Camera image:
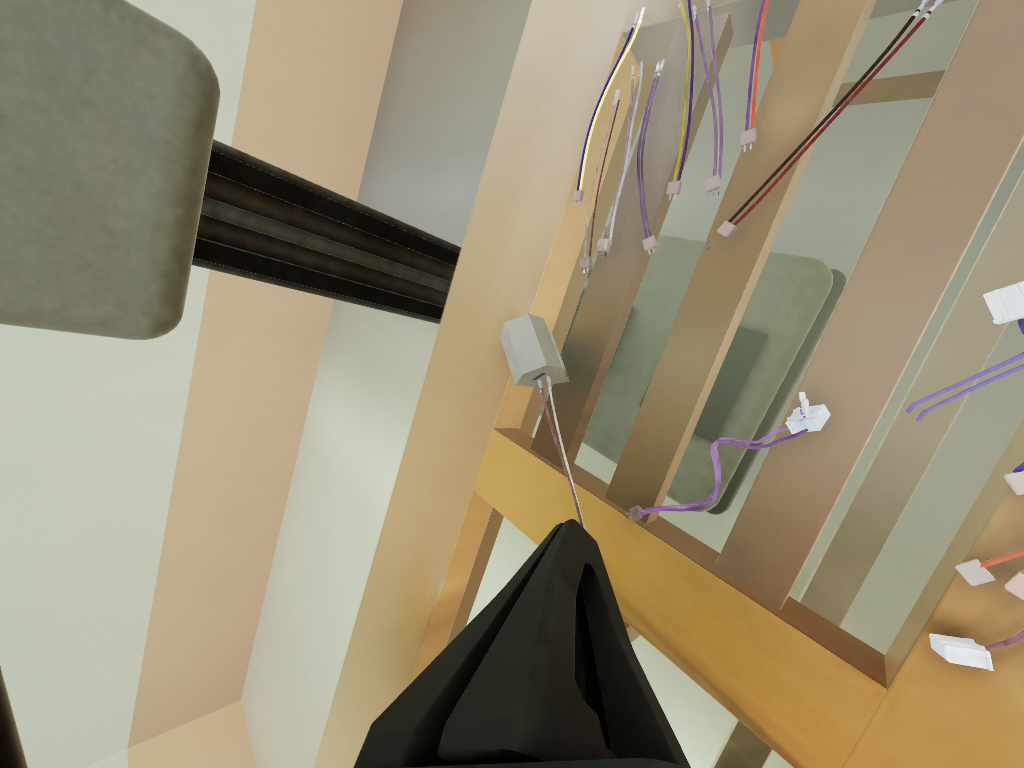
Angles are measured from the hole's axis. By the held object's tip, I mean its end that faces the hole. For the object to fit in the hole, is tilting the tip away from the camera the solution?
No
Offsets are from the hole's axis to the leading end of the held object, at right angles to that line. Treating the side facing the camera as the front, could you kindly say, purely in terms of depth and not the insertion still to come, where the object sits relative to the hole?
In front of it
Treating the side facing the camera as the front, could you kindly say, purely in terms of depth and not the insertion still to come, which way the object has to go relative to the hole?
Toward the back
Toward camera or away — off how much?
6 mm toward the camera.
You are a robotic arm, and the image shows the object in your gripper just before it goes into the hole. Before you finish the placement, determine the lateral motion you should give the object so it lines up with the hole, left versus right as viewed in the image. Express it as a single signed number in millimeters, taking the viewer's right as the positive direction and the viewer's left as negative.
-2 mm
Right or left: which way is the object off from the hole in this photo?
It's off to the right.
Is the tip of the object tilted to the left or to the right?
The tip is tilted to the right.
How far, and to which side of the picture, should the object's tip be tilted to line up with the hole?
5° to the left
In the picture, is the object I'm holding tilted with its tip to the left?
No
